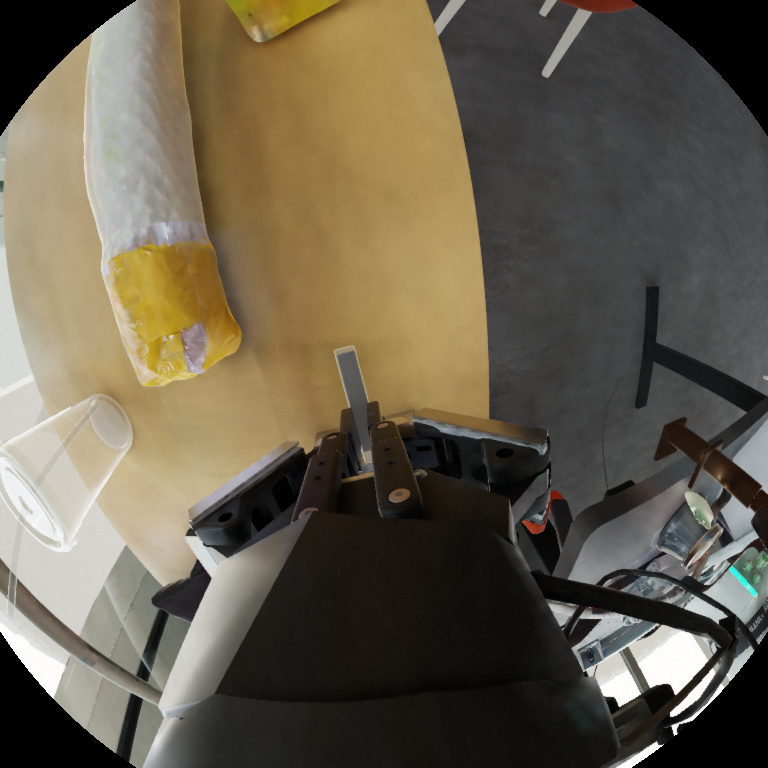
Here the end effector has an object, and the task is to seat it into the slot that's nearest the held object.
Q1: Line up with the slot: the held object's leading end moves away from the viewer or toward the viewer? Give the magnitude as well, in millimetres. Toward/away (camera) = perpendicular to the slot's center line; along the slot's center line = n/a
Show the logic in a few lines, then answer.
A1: Leading end at (374, 460), slot at (370, 467)
Gap along the axis ≈ 3.6 mm
Pushed straight in, it lands at (376, 465)
Its miss has a component of 0.5 px away from the viewer
Scale that way ≈ 0.99 px/mm
Offset = 0.5 / 0.99 = 0.5 mm
Answer: 0.5 mm toward

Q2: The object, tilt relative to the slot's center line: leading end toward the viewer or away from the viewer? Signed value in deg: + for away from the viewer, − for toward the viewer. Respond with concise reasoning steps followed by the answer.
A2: If it were straight, the object would be seen about 54° from end-on
It's seen about 67° from end-on
Its back end leans 67 - 54 = 13° away from the viewer, so its leading end points toward the viewer
Answer: -13

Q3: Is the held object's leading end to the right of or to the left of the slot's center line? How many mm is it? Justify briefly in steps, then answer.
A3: Leading end at (374, 460), slot at (370, 467)
Gap along the axis ≈ 3.6 mm
Pushed straight in, it lands at (376, 465)
Its miss has a component of 6.3 px to the right
Scale that way ≈ 1.66 px/mm
Offset = 6.3 / 1.66 = 3.8 mm
Answer: 3.8 mm right

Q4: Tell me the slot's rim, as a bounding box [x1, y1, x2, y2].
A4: [358, 461, 382, 474]

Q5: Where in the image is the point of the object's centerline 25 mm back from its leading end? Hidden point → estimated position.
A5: (363, 422)

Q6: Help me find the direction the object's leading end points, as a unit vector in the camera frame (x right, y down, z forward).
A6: [0.24, 0.96, 0.17]

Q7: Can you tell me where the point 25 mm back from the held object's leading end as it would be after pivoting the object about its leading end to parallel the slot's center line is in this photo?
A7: (363, 425)

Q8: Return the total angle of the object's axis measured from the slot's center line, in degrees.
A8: 13
